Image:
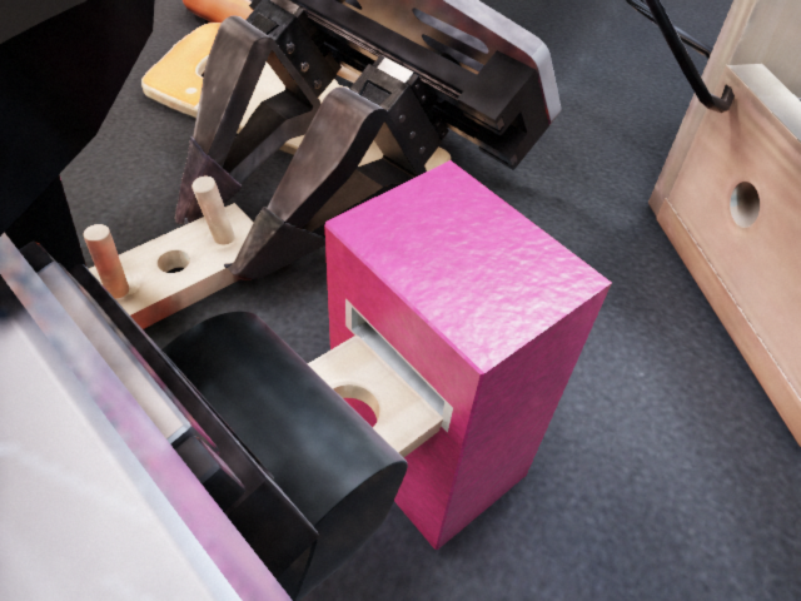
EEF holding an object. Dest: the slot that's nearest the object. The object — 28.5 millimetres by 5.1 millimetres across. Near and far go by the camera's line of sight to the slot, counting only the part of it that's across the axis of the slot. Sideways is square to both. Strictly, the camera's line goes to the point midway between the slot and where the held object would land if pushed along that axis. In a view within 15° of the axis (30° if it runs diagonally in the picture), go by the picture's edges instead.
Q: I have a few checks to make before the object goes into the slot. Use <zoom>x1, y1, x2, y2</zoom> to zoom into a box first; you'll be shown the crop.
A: <zoom>270, 190, 530, 450</zoom>
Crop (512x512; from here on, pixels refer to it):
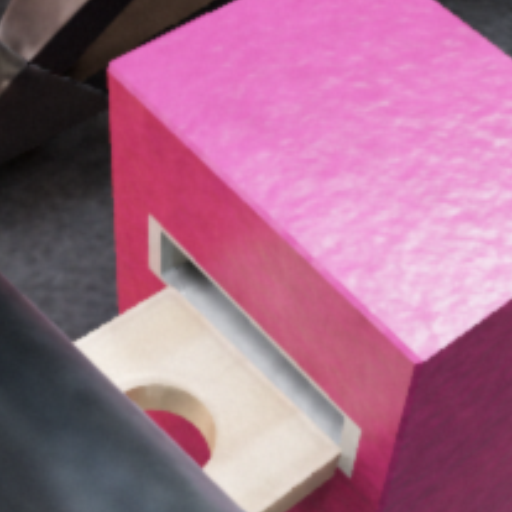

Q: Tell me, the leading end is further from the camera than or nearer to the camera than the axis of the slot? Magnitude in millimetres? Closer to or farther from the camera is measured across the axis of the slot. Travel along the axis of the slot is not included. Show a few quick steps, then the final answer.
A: Leading end at [251, 376], slot at [246, 341]
Gap along the axis ≈ 1.9 mm
Pushed straight in, it lands at [264, 367]
Its miss has a component of 1.5 px nearer to the camera
Scale that way ≈ 3.44 px/mm
Offset = 1.5 / 3.44 = 0.4 mm
Final answer: 0.4 mm nearer

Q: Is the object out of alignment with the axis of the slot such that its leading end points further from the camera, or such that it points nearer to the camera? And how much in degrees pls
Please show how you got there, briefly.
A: Leading end at [251, 376]
10 mm back along its center line: [184, 421]
If it were straight, that would be at [181, 423]
The difference has a component of 2.9 px nearer to the camera
At about 2.98 px/mm, that's 2.9 / 2.98 = 1.0 mm
Its tail end leans asin(1.0 / 10) = 6° that way, so its leading end points further from the camera
Final answer: 6° further

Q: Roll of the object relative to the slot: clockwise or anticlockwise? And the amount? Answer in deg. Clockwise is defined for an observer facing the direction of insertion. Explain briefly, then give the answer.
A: Across its leading end, its midline runs from [171, 296] to [338, 463]
Matched to the slot, that would run from [171, 299] to [339, 461]
So it's rolled about 2° clockwise
Final answer: 2° clockwise

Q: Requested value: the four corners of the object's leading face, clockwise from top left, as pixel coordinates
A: [173, 283], [343, 450], [334, 475], [169, 310]

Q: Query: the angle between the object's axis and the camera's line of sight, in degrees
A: 62

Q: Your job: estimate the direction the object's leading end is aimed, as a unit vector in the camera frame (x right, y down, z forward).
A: [0.73, -0.43, 0.53]

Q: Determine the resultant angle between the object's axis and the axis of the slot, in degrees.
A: 5
